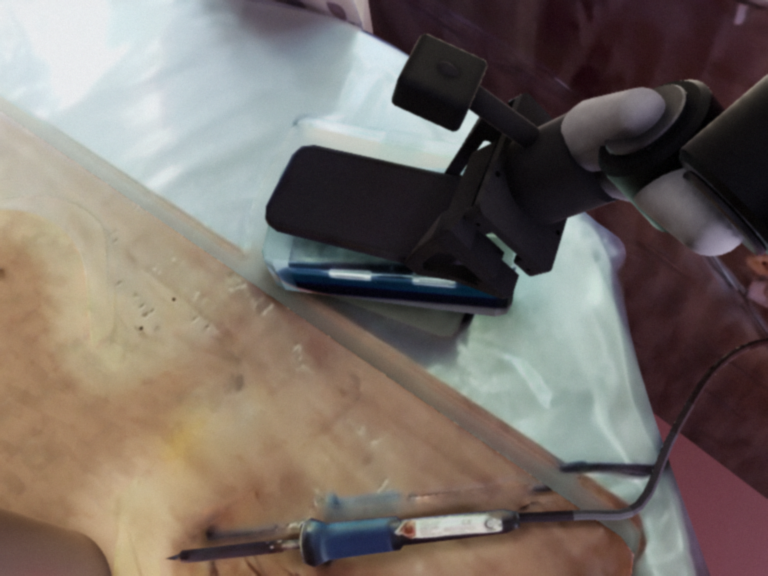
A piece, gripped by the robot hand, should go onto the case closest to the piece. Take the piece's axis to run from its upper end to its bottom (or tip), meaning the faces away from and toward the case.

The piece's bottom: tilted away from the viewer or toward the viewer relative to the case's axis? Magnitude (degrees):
1 degree toward
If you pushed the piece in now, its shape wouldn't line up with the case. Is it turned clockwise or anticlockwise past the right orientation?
It's turned clockwise past it.
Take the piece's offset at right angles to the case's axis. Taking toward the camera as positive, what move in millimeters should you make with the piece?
-6.8 mm
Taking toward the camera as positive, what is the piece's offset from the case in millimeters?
6.8 mm
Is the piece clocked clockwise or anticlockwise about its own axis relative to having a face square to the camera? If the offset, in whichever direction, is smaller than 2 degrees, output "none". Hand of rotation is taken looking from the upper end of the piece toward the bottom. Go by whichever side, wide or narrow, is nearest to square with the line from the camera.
clockwise
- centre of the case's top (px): [392, 220]
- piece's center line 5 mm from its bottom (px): [375, 205]
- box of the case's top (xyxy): [265, 162, 523, 286]
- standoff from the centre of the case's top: 28.6 mm
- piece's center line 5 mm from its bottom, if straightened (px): [375, 205]
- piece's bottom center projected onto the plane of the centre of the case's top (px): [381, 229]
